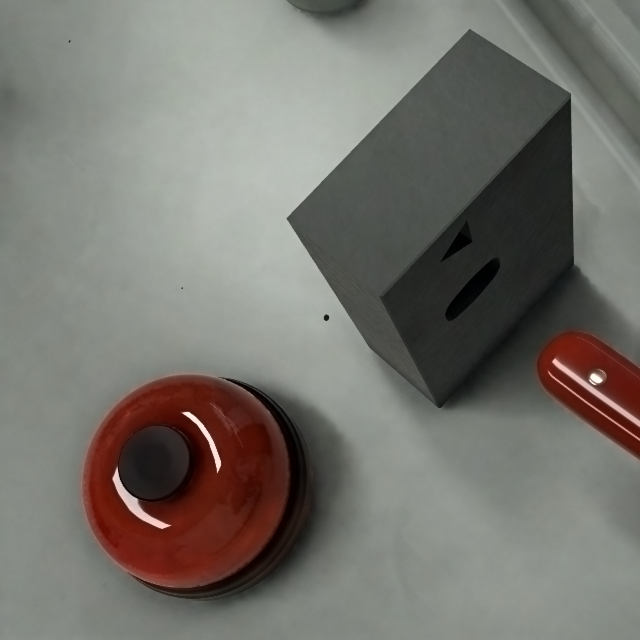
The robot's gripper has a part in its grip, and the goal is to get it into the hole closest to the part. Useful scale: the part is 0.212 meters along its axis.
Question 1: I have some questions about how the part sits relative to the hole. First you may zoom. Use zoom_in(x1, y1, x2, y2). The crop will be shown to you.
zoom_in(370, 180, 640, 450)
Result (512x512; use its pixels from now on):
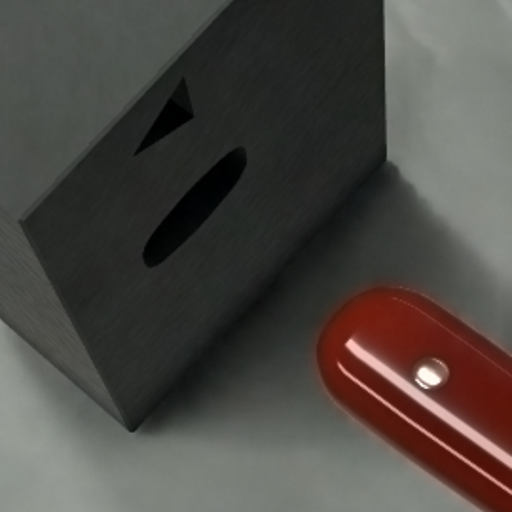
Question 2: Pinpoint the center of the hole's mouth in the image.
[195, 207]
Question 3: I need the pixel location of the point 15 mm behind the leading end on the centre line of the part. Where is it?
[422, 381]
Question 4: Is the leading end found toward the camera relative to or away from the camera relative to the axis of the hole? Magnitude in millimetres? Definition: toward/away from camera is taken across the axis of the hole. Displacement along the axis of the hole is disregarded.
0.2 mm away
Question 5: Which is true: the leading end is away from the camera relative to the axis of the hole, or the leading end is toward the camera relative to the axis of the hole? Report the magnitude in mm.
0.2 mm away
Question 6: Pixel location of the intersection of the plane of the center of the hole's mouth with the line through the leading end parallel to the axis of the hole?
[195, 208]
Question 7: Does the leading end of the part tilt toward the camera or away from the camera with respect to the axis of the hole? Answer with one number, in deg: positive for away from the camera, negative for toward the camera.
9.2
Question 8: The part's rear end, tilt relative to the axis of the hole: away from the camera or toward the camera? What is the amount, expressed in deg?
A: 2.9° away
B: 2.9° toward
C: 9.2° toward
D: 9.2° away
C
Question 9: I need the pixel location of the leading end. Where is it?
[334, 317]
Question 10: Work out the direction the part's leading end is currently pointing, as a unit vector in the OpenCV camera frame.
[-0.63, -0.54, 0.56]
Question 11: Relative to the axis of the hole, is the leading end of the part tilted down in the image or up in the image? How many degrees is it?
2.3° down
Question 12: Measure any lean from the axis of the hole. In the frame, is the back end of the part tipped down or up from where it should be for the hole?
up
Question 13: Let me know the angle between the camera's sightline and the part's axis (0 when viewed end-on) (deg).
67.7
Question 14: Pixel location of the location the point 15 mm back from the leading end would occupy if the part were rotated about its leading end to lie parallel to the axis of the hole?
[423, 387]
